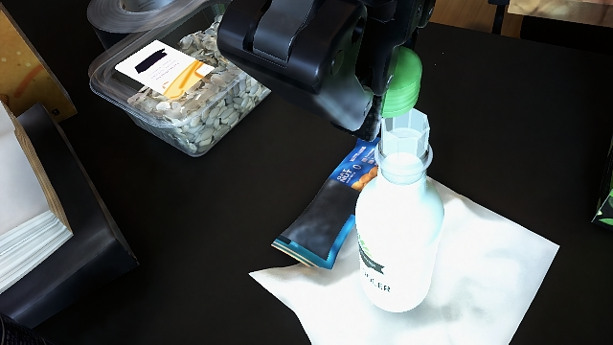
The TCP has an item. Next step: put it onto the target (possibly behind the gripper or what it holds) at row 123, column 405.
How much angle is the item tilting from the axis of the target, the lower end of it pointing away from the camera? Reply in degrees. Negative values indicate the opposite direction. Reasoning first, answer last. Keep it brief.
Lower end at (387, 93)
10 mm back along its center line: (388, 77)
If it were straight, that would be at (387, 74)
The difference has a component of 2.3 px toward the camera
At about 1.6 px/mm, that's 2.3 / 1.6 = 1.4 mm
Its rear end leans asin(1.4 / 10) = 8° that way, so its lower end points away from the camera
So: 8
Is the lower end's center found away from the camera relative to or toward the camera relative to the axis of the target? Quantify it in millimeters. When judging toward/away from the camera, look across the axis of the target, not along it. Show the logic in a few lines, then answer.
Lower end at (387, 93), target at (405, 123)
Gap along the axis ≈ 9.4 mm
Pushed straight on, it lands at (386, 109)
Its miss has a component of 13.8 px away from the camera
Scale that way ≈ 1.62 px/mm
Offset = 13.8 / 1.62 = 8.5 mm
So: 8.5 mm away
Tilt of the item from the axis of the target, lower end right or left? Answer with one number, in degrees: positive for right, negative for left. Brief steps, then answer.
Lower end at (387, 93)
10 mm back along its center line: (388, 77)
If it were straight, that would be at (387, 74)
The difference has a component of 1.3 px right
At about 2.49 px/mm, that's 1.3 / 2.49 = 0.5 mm
Its rear end leans asin(0.5 / 10) = 3° that way, so its lower end points left
So: -3
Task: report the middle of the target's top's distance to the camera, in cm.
19.4 cm
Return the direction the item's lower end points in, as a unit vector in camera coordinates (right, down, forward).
[0.10, 0.50, 0.86]
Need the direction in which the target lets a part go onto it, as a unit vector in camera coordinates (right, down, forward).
[0.13, 0.62, 0.77]
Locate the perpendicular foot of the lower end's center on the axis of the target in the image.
(406, 107)
